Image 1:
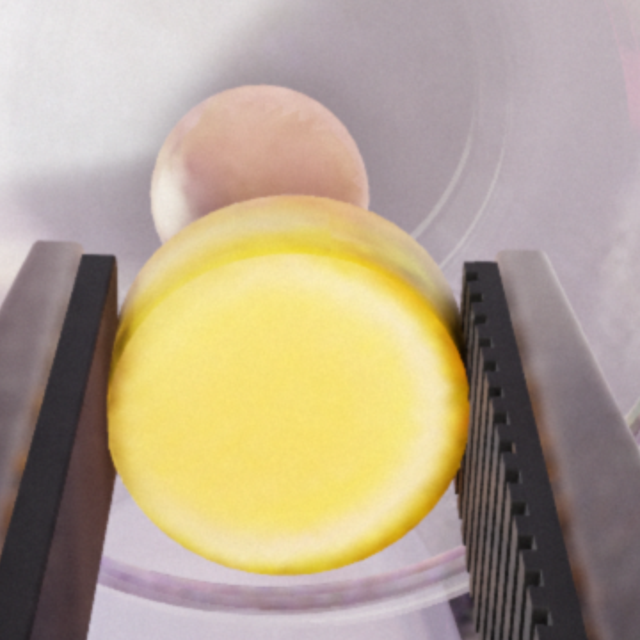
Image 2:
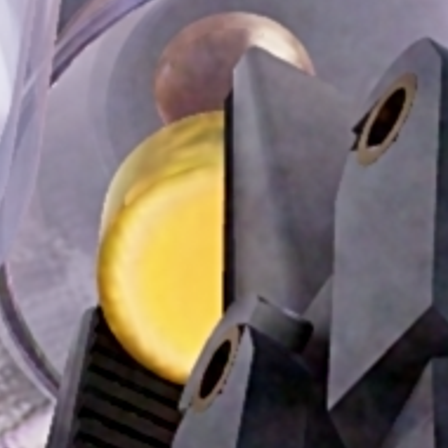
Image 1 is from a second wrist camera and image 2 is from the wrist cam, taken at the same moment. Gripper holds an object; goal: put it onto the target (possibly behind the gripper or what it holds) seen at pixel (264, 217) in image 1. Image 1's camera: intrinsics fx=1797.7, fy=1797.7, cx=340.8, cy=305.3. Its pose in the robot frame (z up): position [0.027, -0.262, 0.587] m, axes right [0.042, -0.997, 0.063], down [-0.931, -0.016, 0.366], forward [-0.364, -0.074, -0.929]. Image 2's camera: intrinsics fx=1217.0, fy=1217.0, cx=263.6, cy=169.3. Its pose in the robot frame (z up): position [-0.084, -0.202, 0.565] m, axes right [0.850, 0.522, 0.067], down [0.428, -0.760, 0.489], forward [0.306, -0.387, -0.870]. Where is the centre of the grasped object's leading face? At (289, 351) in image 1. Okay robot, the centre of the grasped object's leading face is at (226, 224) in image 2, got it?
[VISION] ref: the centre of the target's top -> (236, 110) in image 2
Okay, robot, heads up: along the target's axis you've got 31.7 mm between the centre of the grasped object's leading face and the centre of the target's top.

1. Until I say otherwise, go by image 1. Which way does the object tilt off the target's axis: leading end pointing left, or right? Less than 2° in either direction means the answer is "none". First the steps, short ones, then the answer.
Leading end at (289, 351)
10 mm back along its center line: (286, 397)
If it were straight, that would be at (293, 396)
The difference has a component of 6.9 px left
At about 11.45 px/mm, that's 6.9 / 11.45 = 0.6 mm
Its rear end leans asin(0.6 / 10) = 3° that way, so its leading end points right
Answer: Right
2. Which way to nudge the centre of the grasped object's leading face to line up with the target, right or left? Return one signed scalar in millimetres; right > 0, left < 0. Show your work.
Leading end at (289, 351), target at (264, 217)
Gap along the axis ≈ 31.7 mm
Pushed straight on, it lands at (278, 238)
Its miss has a component of 13.1 px right
Scale that way ≈ 9.21 px/mm
Offset = 13.1 / 9.21 = 1.4 mm
Answer: -1.4
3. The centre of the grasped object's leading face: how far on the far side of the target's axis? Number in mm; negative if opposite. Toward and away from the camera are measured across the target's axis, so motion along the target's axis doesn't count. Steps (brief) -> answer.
Image 1: leading end at (289, 351), target at (264, 217)
Image 2: leading end at (226, 224), target at (236, 110)
Let g be the gap along the axis, d the offset away from image 1's camera, and s the offset to the right in image 1
s ≈ 1.4 mm
In image 1 it looks 12.5 mm out along the axis: 0.32 g + 0.95 d - 0.01 s = 12.5
In image 2 it looks 14.2 mm out along the axis: 0.45 g - 0.45 d + 0.77 s = 14.2
Solving: g = 31.7 mm, d = 2.5 mm
Answer: 2.5
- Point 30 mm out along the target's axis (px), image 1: (271, 321)
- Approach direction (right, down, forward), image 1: [-0.06, -0.37, 0.93]
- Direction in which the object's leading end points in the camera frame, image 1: [0.00, -0.38, 0.93]
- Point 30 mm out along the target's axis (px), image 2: (248, 215)
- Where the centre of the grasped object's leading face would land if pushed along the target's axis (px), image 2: (217, 112)
